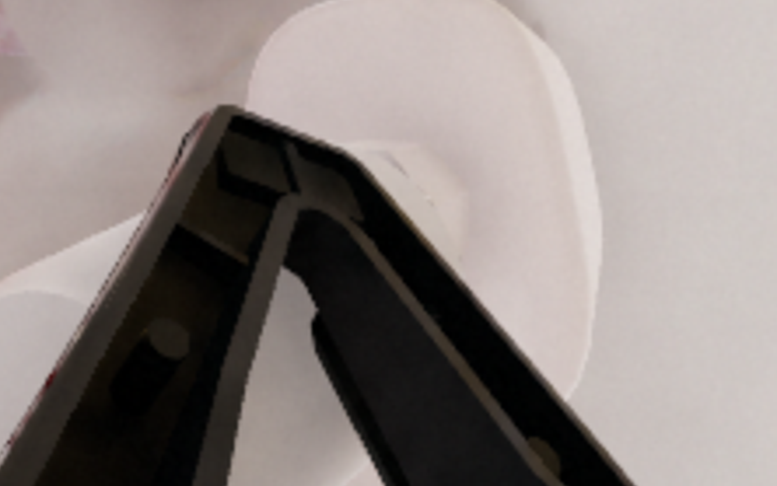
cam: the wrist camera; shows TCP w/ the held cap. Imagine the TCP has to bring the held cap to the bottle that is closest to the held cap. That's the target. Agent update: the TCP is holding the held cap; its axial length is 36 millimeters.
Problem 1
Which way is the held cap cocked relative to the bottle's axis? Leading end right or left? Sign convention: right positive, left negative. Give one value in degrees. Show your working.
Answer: Leading end at [338, 283]
10 mm back along its center line: [278, 323]
If it were straight, that would be at [313, 299]
The difference has a component of 36.8 px left
At about 11.55 px/mm, that's 36.8 / 11.55 = 3.2 mm
Its rear end leans asin(3.2 / 10) = 19° that way, so its leading end points right
=> 19

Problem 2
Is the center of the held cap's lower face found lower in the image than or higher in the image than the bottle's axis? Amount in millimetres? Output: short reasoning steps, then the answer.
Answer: Leading end at [338, 283], bottle at [349, 237]
Gap along the axis ≈ 26.5 mm
Pushed straight on, it lands at [390, 251]
Its miss has a component of 13.4 px down in the image
Scale that way ≈ 9.33 px/mm
Offset = 13.4 / 9.33 = 1.4 mm
=> Lower, 1.4 mm

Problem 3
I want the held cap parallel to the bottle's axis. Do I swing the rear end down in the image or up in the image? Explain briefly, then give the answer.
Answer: Leading end at [338, 283]
10 mm back along its center line: [278, 323]
If it were straight, that would be at [313, 299]
The difference has a component of 26.4 px down in the image
At about 12.62 px/mm, that's 26.4 / 12.62 = 2.1 mm
Its rear end leans asin(2.1 / 10) = 12° that way, so its leading end points up in the image
=> Up

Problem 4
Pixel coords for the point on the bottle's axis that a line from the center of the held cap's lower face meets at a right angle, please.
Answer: [289, 265]
